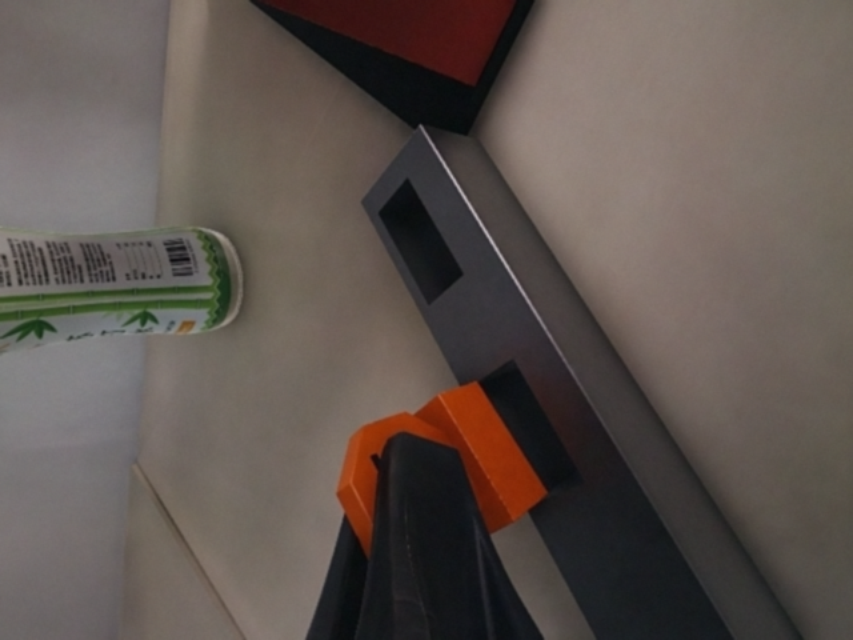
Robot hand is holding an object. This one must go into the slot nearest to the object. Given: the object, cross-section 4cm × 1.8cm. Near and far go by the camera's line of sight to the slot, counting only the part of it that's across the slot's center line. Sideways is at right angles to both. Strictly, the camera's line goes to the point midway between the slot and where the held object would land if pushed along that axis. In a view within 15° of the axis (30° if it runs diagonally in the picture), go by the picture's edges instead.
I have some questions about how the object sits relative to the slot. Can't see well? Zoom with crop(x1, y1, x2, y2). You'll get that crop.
crop(290, 260, 660, 630)
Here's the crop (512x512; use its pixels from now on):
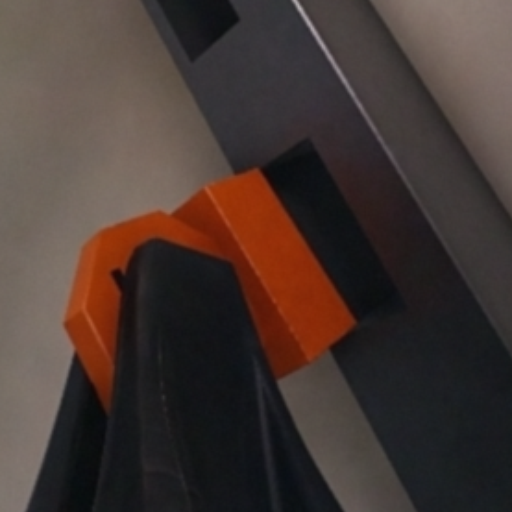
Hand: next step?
Tilt the object's tail end 4 deg further from the camera, pivoting on its leading end. Twist it 4 deg clockwise, as seen from its tail end. Move the object 13 mm nearer to the camera. Then slide it straight in.
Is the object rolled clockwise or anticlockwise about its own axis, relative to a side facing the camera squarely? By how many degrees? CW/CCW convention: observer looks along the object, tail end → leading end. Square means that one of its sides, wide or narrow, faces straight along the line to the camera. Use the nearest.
4 deg anticlockwise
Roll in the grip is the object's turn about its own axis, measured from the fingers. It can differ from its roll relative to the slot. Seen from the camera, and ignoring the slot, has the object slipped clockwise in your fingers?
No
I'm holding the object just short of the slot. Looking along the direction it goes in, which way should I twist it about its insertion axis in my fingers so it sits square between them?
Clockwise
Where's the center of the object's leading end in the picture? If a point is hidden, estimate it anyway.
(279, 260)
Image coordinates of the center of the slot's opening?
(324, 236)
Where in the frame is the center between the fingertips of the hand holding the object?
(163, 274)
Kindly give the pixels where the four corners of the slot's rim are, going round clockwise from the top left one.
(251, 173), (308, 136), (408, 308), (340, 336)
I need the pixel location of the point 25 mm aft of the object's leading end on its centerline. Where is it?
(216, 295)
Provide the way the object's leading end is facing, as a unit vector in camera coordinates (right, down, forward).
[0.62, -0.08, 0.78]
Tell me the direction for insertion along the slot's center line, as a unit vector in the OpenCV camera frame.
[0.66, -0.12, 0.74]
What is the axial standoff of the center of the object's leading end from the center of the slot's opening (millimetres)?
2
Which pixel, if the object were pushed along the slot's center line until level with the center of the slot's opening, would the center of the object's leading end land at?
(284, 257)
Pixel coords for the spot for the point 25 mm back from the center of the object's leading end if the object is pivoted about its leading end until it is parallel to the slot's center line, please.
(211, 298)
